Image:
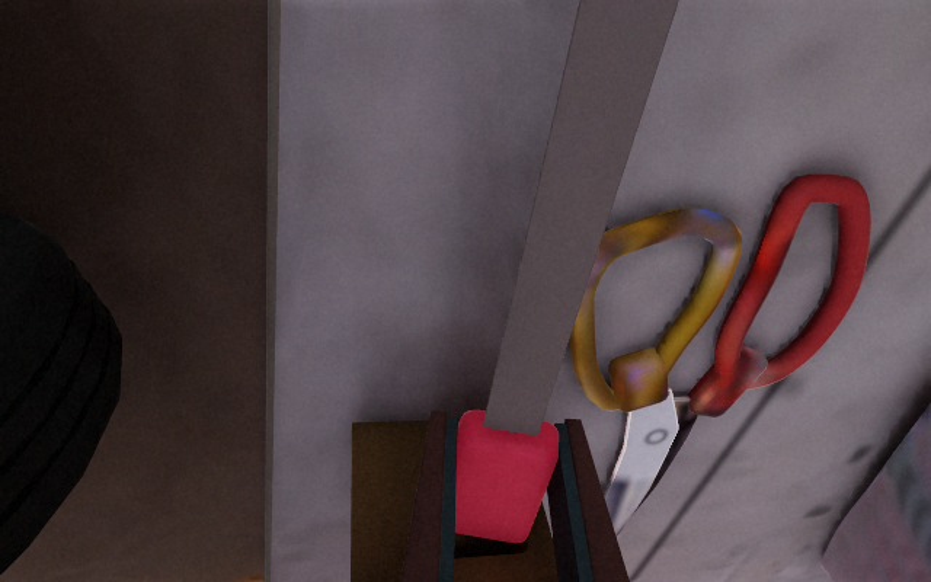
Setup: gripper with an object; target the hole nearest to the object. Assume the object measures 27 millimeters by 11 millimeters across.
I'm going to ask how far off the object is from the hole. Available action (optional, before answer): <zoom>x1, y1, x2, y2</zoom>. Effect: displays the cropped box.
<zoom>240, 162, 660, 582</zoom>
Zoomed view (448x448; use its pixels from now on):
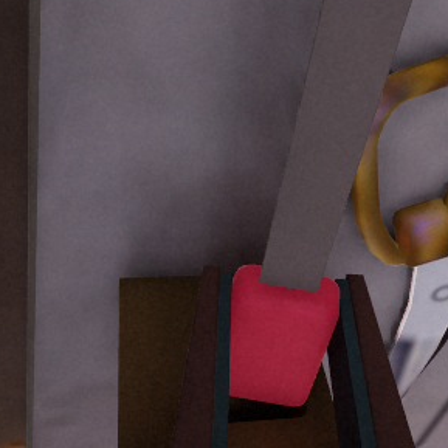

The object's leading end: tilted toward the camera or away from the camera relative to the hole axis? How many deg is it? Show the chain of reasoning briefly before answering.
Leading end at (262, 386)
50 mm back along its center line: (283, 302)
If it were straight, that would be at (289, 279)
The difference has a component of 22.1 px toward the camera
At about 3.04 px/mm, that's 22.1 / 3.04 = 7.3 mm
Its back end leans asin(7.3 / 50) = 8° that way, so its leading end points away from the camera
=> away, 8°

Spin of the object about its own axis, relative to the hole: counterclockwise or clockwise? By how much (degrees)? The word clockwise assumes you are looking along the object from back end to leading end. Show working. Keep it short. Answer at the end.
Across its leading end, its midline runs from (223, 380) to (301, 393)
Matched to the hole, that would run from (223, 390) to (300, 383)
So it's rolled about 15° clockwise
=> clockwise, 15°

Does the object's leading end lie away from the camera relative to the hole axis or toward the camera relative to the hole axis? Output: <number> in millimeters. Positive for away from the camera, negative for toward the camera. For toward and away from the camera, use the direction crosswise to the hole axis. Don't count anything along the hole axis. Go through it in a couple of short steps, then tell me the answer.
Leading end at (262, 386), hole at (259, 400)
Gap along the axis ≈ 1.4 mm
Pushed straight in, it lands at (261, 389)
Its miss has a component of 11.4 px away from the camera
Scale that way ≈ 2.98 px/mm
Offset = 11.4 / 2.98 = 3.8 mm
=> 3.8

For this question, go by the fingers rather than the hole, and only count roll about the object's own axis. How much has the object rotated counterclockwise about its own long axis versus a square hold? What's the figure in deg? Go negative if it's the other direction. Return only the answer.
-6
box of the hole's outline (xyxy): [210, 378, 309, 424]
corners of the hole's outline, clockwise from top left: (210, 384), (300, 378), (309, 416), (215, 424)
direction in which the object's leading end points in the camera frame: [-0.08, 0.70, 0.71]
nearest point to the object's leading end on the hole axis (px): (259, 398)
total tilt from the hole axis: 8°
